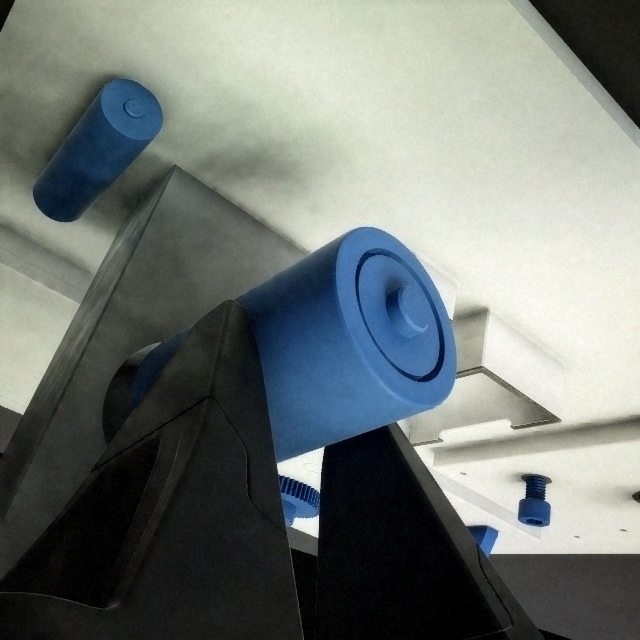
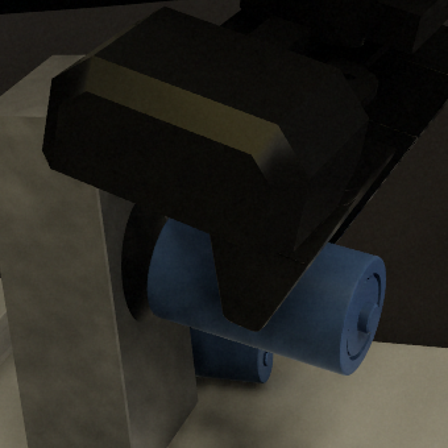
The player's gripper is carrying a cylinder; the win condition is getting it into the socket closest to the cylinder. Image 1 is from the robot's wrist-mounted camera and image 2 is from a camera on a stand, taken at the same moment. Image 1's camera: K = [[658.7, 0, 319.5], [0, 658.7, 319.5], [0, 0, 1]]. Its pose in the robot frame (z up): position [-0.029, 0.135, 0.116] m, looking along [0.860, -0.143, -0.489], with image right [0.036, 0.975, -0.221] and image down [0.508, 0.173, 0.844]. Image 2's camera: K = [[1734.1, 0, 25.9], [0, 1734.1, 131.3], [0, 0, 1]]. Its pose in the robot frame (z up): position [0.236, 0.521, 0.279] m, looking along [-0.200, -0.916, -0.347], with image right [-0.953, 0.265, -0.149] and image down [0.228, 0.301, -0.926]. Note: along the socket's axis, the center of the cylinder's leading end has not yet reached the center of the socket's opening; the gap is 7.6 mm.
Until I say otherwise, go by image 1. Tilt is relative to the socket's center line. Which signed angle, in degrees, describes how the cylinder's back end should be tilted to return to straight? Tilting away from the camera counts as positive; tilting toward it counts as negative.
-12.2°

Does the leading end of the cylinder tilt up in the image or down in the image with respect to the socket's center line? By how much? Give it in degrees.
down, 3.0°

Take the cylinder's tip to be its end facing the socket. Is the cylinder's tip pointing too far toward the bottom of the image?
Yes

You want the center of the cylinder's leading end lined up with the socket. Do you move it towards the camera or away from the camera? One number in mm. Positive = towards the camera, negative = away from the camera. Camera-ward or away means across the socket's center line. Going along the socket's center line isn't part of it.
-0.2

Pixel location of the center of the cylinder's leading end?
(195, 410)

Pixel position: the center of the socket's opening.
(181, 418)

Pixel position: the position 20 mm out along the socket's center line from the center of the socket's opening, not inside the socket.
(223, 402)

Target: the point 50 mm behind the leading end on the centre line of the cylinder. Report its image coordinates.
(366, 330)

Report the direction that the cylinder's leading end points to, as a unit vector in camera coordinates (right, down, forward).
[-0.72, 0.37, 0.59]

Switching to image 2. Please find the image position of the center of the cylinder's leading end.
(171, 259)

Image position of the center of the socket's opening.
(146, 258)

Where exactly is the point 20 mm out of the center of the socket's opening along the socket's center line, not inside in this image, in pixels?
(212, 262)

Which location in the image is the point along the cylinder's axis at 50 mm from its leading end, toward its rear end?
(336, 308)

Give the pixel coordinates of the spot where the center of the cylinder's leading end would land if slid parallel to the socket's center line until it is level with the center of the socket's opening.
(146, 258)

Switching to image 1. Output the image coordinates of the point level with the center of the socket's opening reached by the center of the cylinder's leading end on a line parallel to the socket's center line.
(179, 416)
